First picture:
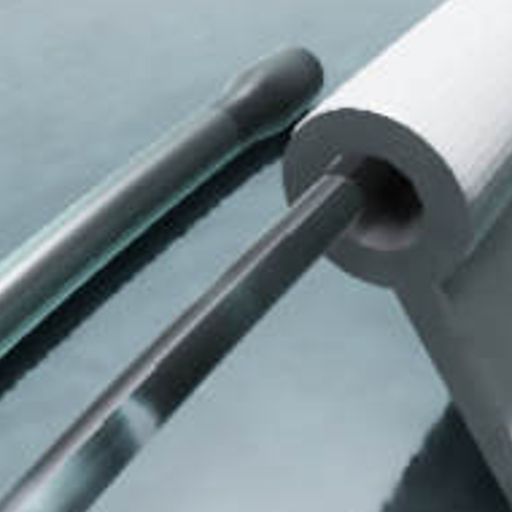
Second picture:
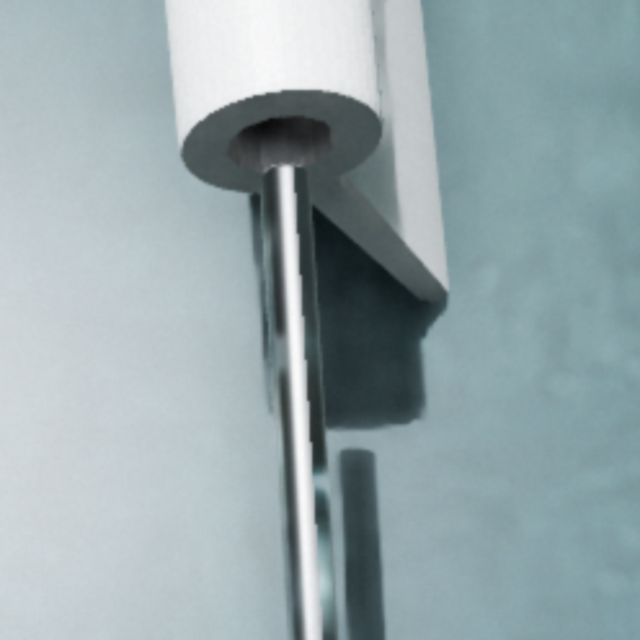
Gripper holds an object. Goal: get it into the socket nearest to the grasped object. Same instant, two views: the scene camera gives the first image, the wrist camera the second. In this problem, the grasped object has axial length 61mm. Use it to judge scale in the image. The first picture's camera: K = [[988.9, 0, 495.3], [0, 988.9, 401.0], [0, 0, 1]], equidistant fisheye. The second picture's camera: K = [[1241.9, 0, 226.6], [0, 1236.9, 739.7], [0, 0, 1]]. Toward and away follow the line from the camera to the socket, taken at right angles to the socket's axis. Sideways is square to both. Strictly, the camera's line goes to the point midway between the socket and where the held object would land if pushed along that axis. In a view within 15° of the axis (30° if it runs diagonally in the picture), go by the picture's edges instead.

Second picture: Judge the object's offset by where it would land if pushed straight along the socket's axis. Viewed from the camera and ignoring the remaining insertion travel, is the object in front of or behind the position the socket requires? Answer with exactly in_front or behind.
in_front
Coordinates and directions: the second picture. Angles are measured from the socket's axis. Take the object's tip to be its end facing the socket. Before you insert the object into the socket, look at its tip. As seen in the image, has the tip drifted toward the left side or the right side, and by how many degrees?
The right side, 2 degrees
